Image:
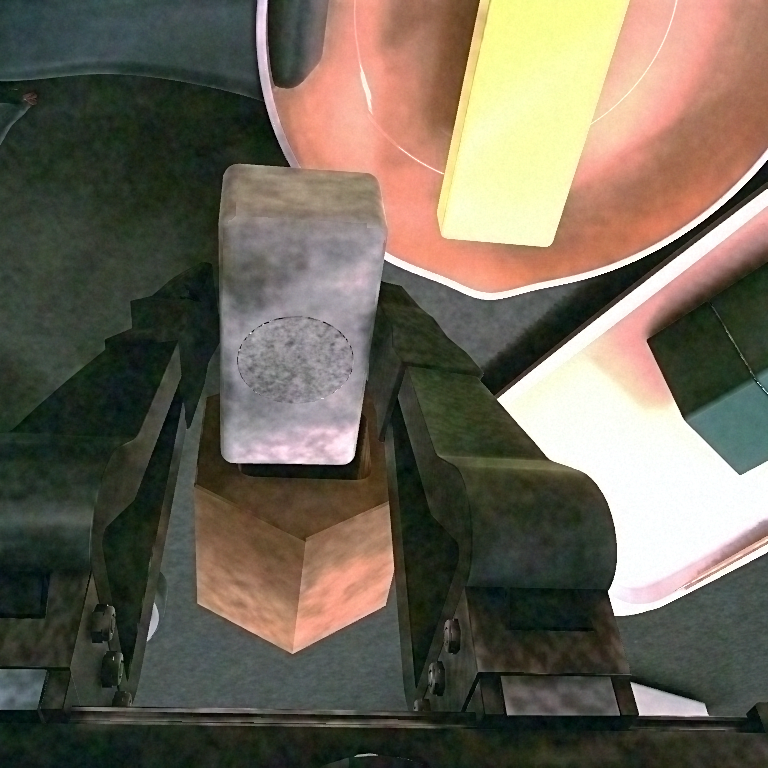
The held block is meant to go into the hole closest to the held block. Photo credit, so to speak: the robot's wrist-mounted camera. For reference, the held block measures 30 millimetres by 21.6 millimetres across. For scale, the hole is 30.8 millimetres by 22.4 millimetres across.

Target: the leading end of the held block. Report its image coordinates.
(287, 434)
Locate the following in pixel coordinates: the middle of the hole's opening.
(305, 442)
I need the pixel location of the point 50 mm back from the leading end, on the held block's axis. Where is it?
(300, 255)
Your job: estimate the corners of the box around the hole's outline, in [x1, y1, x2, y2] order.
[237, 406, 372, 480]
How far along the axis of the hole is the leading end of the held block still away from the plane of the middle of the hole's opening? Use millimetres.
4.0 mm
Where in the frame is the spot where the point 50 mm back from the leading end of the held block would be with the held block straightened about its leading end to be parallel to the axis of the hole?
(302, 255)
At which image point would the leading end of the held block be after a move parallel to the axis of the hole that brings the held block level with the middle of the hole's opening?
(286, 446)
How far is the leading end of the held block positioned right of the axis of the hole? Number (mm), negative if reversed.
-4.3
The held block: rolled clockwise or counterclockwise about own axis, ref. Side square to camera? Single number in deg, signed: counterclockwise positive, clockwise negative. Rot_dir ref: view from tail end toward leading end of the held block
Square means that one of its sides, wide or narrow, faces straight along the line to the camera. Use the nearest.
3
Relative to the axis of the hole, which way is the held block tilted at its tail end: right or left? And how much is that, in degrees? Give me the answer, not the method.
Left, 1°
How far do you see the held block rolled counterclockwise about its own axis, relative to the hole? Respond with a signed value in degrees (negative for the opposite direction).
1
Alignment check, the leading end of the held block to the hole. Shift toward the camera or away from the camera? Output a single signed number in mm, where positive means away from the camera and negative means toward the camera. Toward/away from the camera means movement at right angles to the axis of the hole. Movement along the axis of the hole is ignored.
1.8
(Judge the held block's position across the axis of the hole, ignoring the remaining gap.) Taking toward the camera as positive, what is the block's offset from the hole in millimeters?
1.8 mm
